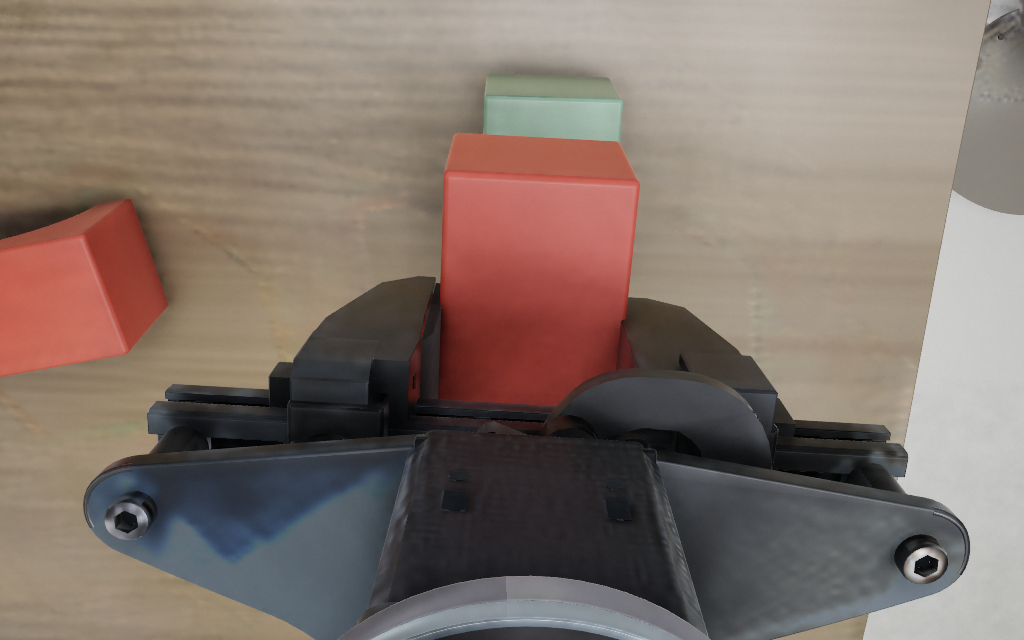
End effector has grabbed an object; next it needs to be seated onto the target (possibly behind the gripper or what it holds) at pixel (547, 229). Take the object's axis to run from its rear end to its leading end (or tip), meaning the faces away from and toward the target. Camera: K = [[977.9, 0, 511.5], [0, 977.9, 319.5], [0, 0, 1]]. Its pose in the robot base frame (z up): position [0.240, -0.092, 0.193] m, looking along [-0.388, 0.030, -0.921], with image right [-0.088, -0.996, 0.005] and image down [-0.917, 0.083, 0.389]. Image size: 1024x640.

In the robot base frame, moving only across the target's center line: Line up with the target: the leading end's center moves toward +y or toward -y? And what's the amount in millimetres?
-y, 5.4 mm
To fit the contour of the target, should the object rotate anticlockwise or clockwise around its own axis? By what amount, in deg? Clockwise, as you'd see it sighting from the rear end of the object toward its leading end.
anticlockwise, 1°
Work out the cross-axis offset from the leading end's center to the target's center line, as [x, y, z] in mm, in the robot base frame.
[-0.1, -5.4, 0.0]
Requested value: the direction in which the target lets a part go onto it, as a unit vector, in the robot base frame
[0.00, 0.00, -1.00]
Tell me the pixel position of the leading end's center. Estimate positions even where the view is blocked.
(527, 292)
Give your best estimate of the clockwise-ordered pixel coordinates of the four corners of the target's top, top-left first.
(482, 93), (625, 98), (605, 351), (477, 347)
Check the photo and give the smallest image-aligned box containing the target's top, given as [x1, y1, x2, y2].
[477, 93, 625, 351]
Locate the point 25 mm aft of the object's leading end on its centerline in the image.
(529, 345)
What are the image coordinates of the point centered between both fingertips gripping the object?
(528, 344)
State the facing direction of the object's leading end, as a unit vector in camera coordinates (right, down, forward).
[0.00, -0.38, 0.93]
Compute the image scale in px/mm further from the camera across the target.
4.2
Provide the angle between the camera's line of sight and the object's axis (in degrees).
21°
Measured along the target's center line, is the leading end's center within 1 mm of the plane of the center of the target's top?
no
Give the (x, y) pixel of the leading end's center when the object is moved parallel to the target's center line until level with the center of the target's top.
(523, 231)
